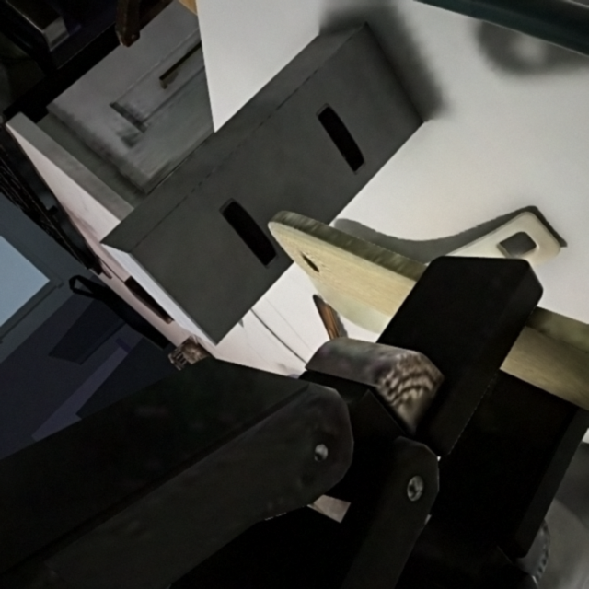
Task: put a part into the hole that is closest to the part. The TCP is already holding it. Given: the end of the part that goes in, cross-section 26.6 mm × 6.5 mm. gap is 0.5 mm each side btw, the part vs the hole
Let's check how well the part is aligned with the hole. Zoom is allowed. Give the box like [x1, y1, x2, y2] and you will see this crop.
[160, 40, 480, 360]
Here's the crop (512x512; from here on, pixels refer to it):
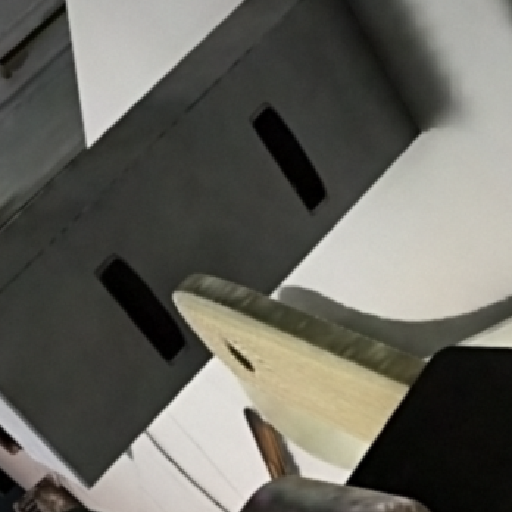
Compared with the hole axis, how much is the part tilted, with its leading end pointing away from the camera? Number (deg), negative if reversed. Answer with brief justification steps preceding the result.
If it were straight, the part would be seen about 31° from end-on
It's seen about 28° from end-on
Its rear end leans 31 - 28 = 3° closer to the camera, so its leading end points farther from the camera
Answer: 3
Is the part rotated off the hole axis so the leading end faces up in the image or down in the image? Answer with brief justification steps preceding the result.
Leading end at (201, 319)
50 mm back along its center line: (333, 372)
If it were straight, that would be at (355, 349)
The difference has a component of 26.4 px down in the image
At about 6.1 px/mm, that's 26.4 / 6.1 = 4.3 mm
Its rear end leans asin(4.3 / 50) = 5° that way, so its leading end points up in the image
Answer: Up
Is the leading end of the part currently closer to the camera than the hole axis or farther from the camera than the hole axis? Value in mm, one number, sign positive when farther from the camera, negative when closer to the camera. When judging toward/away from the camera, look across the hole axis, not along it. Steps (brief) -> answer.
Leading end at (201, 319), hole at (145, 309)
Gap along the axis ≈ 29.6 mm
Pushed straight in, it lands at (135, 306)
Its miss has a component of 10.2 px closer to the camera
Scale that way ≈ 3.86 px/mm
Offset = 10.2 / 3.86 = 2.6 mm
Answer: -2.6
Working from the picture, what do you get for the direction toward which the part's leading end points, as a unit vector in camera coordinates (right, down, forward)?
[-0.44, -0.25, 0.86]
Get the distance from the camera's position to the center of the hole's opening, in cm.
24.0 cm
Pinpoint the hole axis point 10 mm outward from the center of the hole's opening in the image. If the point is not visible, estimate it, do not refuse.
(166, 313)
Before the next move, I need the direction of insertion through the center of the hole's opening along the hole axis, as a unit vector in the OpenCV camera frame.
[-0.52, -0.17, 0.84]
